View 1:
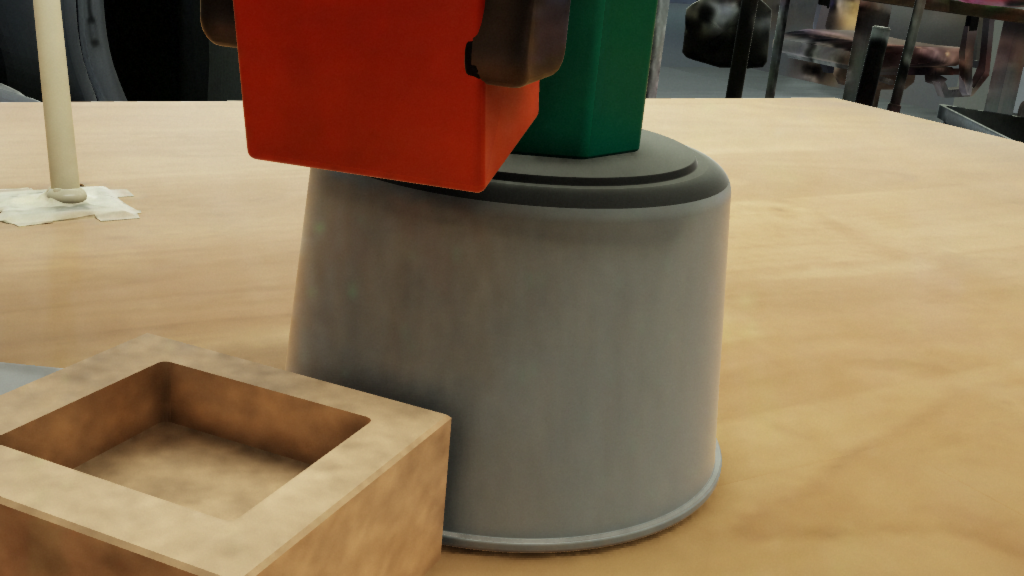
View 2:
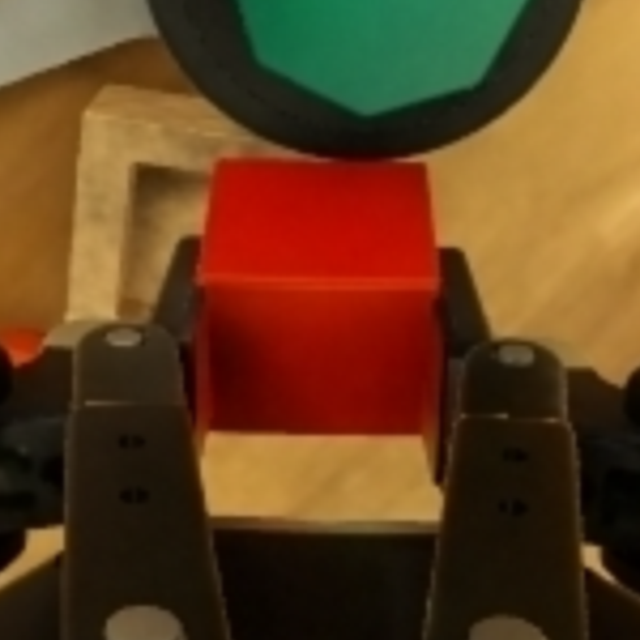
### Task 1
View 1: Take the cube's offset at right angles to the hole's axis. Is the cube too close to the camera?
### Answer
No.

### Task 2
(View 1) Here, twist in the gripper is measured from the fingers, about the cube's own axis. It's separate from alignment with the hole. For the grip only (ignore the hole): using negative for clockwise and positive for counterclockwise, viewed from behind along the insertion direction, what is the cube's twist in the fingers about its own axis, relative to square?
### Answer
2°

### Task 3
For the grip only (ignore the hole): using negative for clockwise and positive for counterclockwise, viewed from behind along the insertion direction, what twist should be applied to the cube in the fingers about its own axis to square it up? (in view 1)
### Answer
-2°

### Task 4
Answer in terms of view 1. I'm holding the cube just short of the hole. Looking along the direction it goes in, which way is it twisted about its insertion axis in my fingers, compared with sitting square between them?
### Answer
Counterclockwise

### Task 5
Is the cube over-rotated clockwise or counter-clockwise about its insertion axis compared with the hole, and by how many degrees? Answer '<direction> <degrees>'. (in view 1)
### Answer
counter-clockwise 8

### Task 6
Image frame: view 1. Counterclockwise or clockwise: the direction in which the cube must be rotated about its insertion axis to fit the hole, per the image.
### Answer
clockwise

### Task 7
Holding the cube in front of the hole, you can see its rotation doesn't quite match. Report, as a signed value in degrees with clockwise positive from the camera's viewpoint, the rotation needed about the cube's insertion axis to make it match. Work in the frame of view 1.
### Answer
+8 degrees

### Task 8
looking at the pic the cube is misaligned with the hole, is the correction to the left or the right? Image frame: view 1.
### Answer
to the left

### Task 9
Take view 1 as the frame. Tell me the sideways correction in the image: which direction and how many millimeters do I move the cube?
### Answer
Left, 27 mm

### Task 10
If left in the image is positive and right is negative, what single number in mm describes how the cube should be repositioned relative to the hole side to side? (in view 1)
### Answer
+27 mm

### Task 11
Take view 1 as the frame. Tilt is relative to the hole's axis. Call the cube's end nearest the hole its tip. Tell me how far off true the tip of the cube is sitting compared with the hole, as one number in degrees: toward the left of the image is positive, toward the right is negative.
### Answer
-6°

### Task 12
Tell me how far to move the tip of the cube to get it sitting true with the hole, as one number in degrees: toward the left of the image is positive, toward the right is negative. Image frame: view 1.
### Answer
6°

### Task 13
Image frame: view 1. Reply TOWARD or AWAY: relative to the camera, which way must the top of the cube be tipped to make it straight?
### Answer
AWAY
